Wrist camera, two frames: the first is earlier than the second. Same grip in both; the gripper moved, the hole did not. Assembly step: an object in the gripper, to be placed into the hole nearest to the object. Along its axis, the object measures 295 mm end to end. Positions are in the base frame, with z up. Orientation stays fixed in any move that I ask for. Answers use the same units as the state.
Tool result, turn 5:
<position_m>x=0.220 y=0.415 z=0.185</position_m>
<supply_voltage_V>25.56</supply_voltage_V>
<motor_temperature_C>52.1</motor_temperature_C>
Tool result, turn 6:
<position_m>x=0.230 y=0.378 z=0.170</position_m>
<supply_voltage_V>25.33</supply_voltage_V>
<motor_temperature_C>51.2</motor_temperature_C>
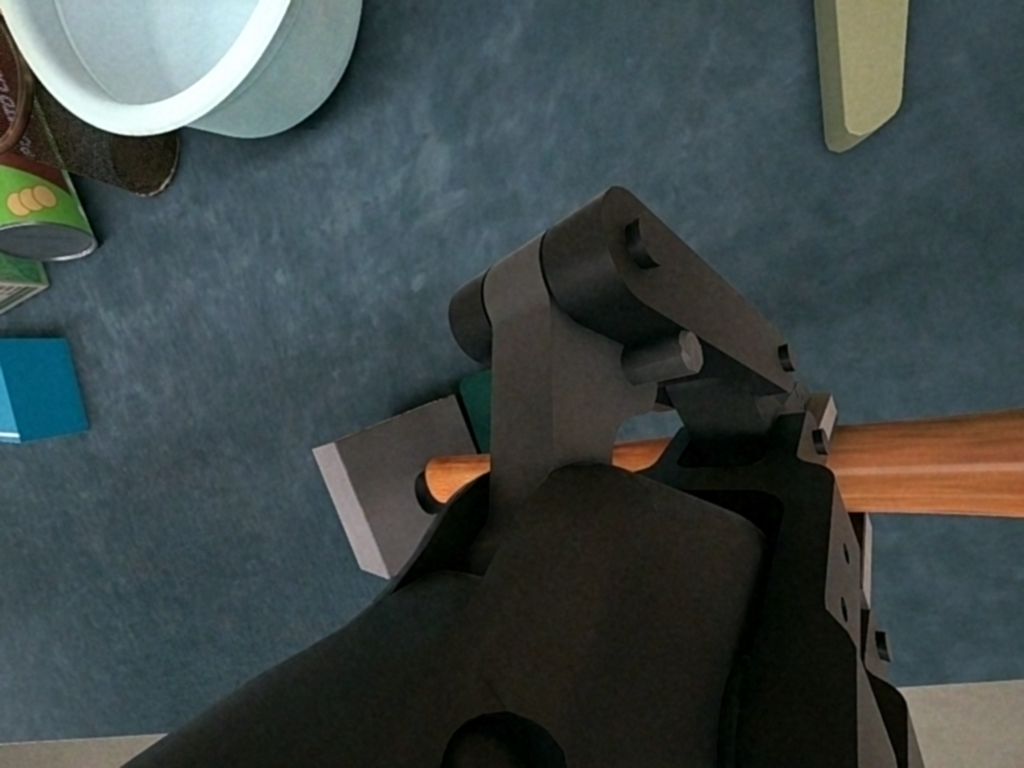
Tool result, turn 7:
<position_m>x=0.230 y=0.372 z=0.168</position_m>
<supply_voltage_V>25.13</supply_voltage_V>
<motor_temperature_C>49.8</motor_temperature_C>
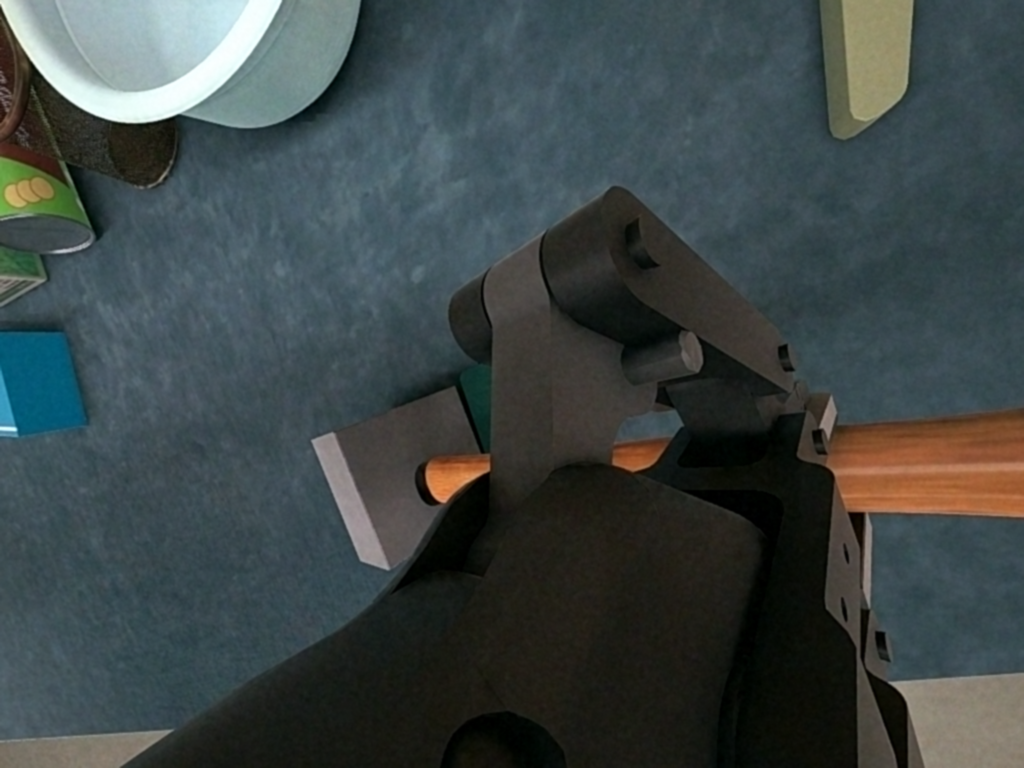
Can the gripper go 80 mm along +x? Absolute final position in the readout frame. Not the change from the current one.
x=0.310 y=0.372 z=0.168
